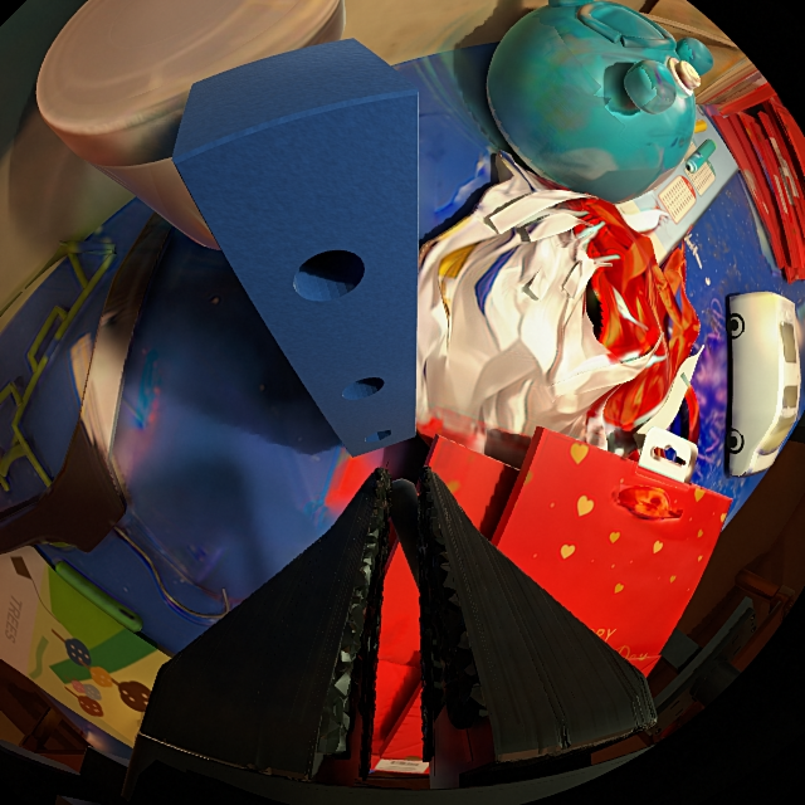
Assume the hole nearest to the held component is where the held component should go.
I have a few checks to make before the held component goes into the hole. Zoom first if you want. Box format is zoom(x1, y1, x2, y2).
zoom(270, 350, 500, 580)
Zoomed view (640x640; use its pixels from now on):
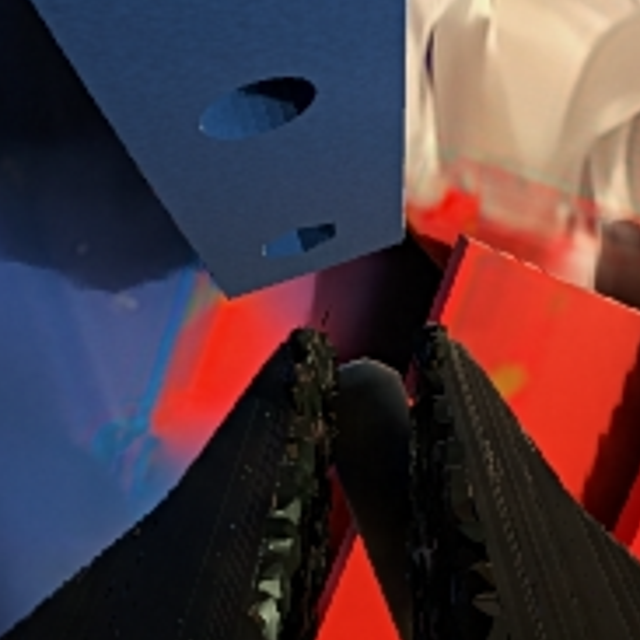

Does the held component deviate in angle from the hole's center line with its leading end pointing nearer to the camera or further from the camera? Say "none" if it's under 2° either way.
Nearer

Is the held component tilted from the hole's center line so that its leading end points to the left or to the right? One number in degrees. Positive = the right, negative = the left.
-1

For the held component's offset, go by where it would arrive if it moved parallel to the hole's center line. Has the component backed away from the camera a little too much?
Yes

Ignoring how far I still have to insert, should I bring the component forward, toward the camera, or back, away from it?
I should bring it forward.

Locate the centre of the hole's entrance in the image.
[258, 109]

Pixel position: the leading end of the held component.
[346, 366]

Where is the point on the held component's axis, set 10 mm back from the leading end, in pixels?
[379, 456]

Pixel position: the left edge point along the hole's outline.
[200, 129]

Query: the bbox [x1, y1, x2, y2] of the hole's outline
[199, 76, 316, 139]

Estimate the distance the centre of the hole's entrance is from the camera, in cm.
11.3 cm

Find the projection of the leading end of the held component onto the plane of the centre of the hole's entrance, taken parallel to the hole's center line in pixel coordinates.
[262, 124]

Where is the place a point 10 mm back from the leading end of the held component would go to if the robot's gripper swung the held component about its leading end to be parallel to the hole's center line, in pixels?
[378, 458]
